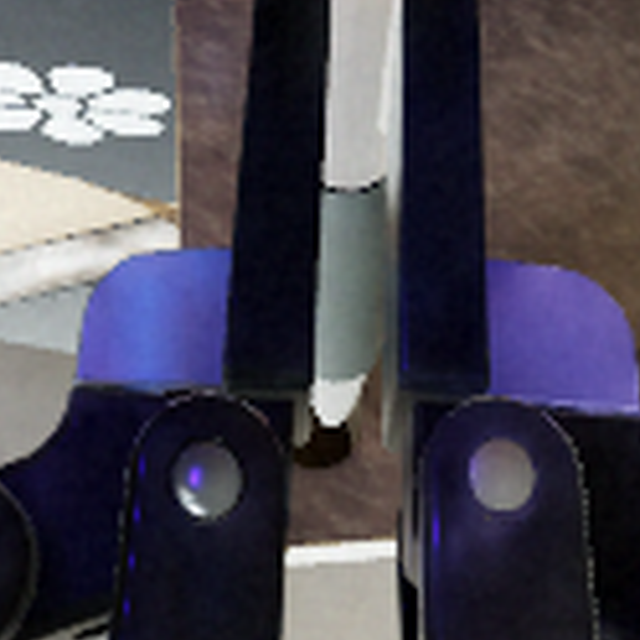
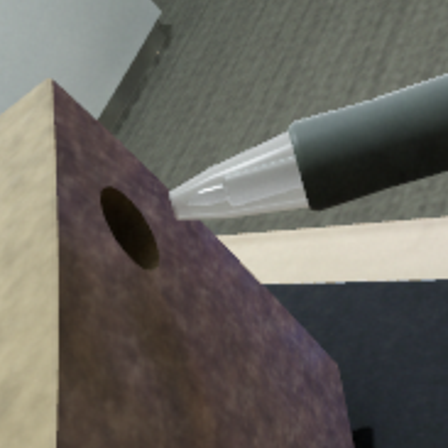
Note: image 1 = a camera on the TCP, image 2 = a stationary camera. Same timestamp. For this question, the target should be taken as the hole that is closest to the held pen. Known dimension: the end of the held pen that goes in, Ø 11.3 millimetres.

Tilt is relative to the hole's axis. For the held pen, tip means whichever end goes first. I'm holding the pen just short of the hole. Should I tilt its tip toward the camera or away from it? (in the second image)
Away from the camera.

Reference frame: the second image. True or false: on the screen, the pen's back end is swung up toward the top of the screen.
False

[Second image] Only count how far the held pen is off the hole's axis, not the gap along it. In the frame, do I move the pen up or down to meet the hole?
up

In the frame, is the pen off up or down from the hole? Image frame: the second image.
down

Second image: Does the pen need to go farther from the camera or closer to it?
Farther from the camera, by 1 mm.

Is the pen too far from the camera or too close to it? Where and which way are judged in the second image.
Too close to the camera, by 1 mm.
